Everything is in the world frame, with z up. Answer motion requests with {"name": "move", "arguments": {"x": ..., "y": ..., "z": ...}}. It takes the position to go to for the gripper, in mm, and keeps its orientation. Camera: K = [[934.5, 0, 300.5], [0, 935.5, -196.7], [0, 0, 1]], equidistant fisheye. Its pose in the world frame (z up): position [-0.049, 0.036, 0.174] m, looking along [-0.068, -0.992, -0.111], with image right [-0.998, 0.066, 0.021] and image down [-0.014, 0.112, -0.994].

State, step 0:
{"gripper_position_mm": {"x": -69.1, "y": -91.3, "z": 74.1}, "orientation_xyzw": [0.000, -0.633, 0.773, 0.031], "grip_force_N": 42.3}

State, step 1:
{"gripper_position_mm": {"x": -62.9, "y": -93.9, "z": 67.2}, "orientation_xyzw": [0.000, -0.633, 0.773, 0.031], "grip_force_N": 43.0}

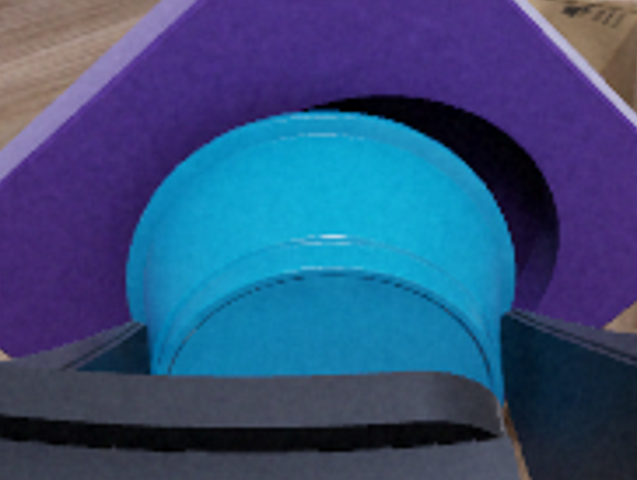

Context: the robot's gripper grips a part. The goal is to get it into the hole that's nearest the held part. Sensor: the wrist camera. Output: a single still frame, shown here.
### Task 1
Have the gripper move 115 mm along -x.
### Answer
{"name": "move", "arguments": {"x": -177.9, "y": -93.9, "z": 67.2}}
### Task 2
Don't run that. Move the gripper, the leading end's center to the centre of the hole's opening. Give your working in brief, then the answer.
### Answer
Now at {"x": -62.9, "y": -93.9, "z": 67.2}
Move by {"x": -11.7, "y": -8.1, "z": 0.7}
x: -62.9 - 11.7 = -74.6
y: -93.9 - 8.1 = -102.0
z: 67.2 + 0.7 = 67.9
Answer: {"name": "move", "arguments": {"x": -74.6, "y": -102.0, "z": 67.9}}
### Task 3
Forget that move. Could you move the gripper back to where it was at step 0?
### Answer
{"name": "move", "arguments": {"x": -69.1, "y": -91.3, "z": 74.1}}
